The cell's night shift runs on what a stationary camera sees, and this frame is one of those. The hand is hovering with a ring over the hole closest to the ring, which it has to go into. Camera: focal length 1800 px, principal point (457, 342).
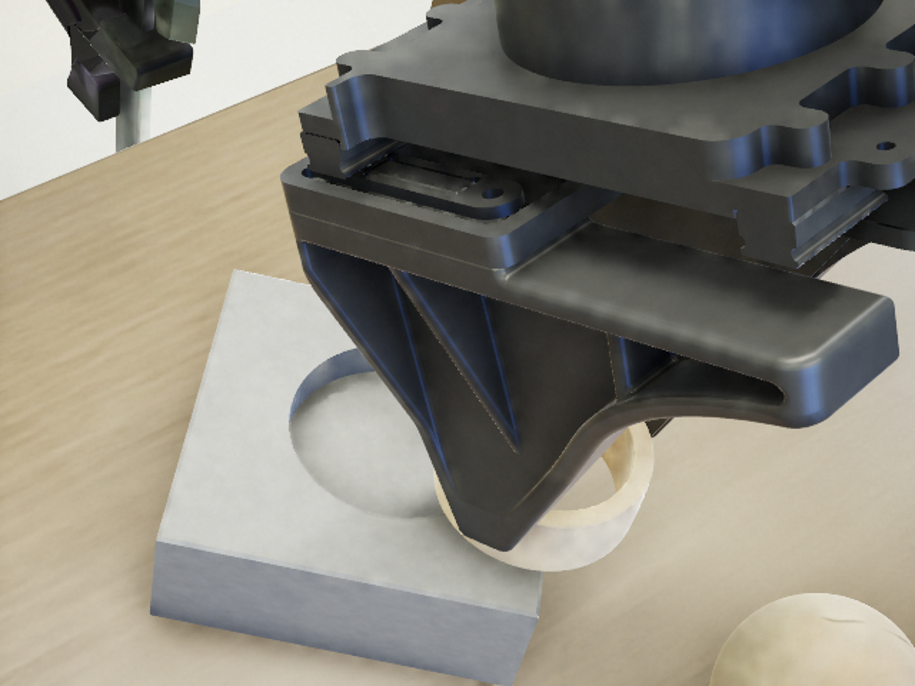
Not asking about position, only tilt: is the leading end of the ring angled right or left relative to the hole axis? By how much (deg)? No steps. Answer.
0.3° left
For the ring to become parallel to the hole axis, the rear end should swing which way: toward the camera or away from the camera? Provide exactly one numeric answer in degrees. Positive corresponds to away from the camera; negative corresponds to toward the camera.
-0.7
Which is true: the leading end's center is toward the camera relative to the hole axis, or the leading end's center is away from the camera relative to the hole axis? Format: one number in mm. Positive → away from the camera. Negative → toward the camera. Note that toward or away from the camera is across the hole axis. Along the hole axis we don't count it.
-4.9
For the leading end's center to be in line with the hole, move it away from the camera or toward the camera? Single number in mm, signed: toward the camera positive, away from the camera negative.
-4.9
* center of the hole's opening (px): (396, 428)
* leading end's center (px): (534, 485)
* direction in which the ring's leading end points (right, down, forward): [-0.18, 0.65, 0.74]
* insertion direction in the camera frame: [-0.17, 0.64, 0.75]
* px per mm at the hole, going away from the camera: 4.0
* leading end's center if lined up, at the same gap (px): (397, 423)
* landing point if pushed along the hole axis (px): (533, 489)
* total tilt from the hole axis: 0.8°
